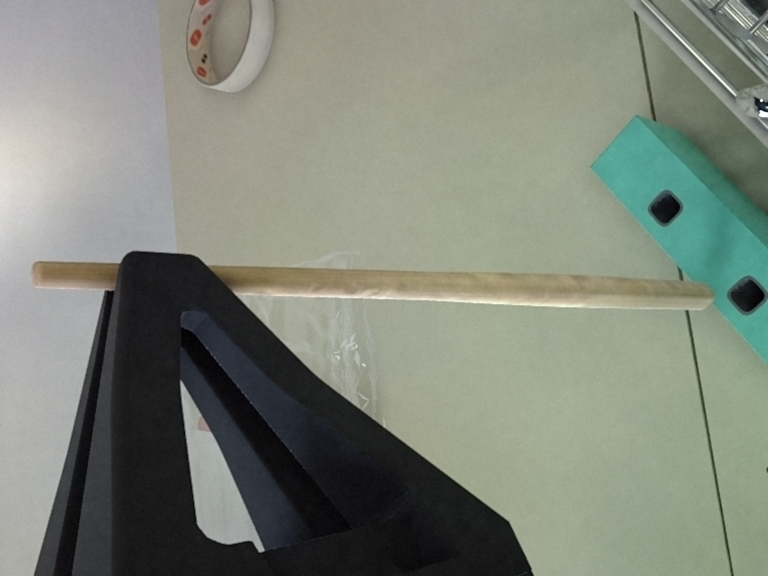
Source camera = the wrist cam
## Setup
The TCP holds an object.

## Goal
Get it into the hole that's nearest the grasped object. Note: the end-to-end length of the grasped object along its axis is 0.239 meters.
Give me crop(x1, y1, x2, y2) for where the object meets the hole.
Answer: crop(598, 200, 768, 370)
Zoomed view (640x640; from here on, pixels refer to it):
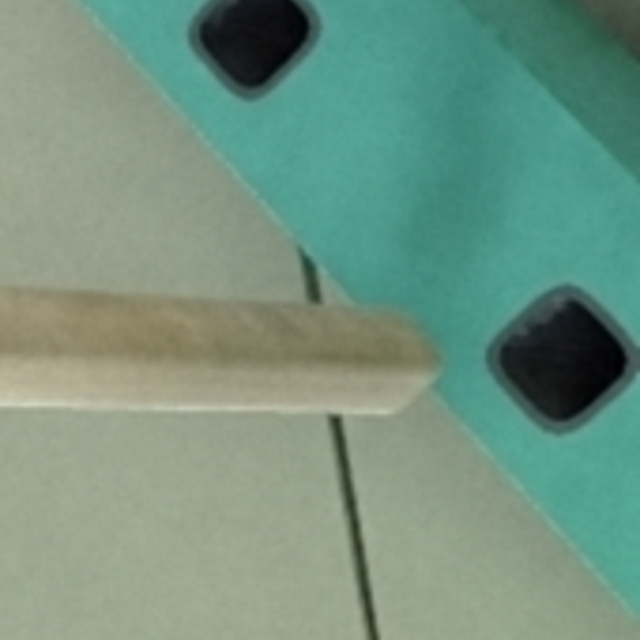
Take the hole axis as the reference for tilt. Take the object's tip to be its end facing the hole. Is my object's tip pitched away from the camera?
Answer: No.
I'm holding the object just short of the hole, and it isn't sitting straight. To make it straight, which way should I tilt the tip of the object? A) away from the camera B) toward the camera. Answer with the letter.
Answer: A
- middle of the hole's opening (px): (562, 359)
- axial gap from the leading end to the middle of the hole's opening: 6 mm
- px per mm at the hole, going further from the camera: 10.7
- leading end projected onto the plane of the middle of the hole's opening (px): (419, 362)
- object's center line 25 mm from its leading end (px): (270, 356)
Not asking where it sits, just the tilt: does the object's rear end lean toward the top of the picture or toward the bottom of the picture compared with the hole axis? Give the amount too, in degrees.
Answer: down, 0.3°
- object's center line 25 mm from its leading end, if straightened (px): (281, 356)
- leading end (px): (394, 361)
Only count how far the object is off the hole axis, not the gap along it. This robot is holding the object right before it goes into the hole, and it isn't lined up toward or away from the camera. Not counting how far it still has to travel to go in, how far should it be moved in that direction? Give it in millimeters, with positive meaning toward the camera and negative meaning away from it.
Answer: +14 mm
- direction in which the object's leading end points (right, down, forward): [0.73, 0.02, 0.68]
